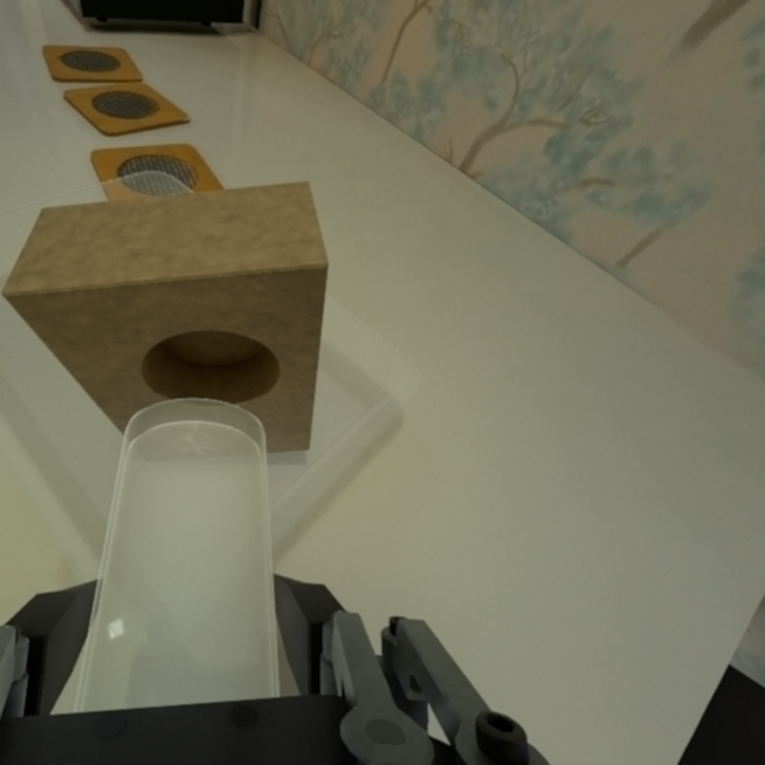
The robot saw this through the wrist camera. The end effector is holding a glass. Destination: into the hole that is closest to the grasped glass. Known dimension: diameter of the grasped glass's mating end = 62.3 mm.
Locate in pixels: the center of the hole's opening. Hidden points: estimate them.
[212, 375]
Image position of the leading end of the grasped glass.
[197, 429]
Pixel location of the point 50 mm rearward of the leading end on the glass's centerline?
[190, 547]
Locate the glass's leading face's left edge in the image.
[131, 428]
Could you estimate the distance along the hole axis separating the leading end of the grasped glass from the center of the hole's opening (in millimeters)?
25 mm
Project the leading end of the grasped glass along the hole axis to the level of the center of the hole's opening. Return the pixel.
[199, 384]
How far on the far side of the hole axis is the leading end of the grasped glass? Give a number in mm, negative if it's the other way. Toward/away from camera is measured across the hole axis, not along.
+8
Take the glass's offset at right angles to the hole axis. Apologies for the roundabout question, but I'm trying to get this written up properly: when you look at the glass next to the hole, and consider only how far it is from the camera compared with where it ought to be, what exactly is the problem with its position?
It's too far from the camera
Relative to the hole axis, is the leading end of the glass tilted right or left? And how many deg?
Right, 0.7°
